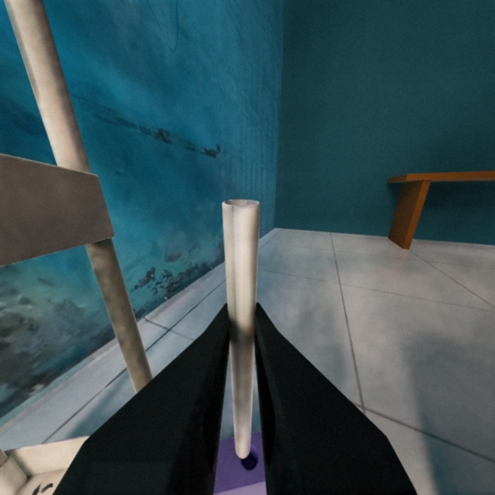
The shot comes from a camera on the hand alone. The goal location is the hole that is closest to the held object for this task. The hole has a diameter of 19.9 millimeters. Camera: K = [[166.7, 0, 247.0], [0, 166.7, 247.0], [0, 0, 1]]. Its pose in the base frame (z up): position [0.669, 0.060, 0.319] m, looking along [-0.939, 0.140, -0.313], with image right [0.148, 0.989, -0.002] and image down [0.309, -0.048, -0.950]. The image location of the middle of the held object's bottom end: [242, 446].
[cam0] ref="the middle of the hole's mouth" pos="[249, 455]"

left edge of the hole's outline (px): [240, 456]
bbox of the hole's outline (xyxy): [240, 442, 258, 470]
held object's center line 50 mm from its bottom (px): [242, 424]
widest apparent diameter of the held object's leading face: 23 px
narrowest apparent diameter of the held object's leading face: 15 px
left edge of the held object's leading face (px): [235, 446]
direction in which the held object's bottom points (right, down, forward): [-0.01, 0.91, 0.42]
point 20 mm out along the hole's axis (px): [249, 445]
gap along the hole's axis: 25 mm
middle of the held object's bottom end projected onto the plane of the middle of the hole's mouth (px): [243, 460]
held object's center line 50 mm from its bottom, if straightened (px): [242, 415]

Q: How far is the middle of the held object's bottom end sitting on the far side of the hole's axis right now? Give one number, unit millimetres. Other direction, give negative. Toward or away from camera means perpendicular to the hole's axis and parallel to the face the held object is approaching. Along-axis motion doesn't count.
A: -3

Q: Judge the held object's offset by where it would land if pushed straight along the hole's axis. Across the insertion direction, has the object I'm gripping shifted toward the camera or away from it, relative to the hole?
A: It has shifted toward the camera.

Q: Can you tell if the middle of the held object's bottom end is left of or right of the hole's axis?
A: left

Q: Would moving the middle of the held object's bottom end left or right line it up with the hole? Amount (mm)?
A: right, 7 mm

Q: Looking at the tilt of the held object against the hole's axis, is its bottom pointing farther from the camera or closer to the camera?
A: farther

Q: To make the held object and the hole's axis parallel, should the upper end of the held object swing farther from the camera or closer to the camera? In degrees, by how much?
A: farther, 6°

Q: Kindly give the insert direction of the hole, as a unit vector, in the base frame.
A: [0.00, 0.00, -1.00]

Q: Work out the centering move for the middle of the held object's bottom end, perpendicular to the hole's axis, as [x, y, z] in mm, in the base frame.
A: [-1.9, 7.0, 0.0]

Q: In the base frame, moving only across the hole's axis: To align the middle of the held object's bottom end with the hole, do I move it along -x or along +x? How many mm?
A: -x, 2 mm

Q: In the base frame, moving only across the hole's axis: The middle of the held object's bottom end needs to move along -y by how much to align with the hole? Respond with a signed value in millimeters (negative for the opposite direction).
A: -7

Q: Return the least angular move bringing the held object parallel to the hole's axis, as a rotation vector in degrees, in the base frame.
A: [0, -7, 0]
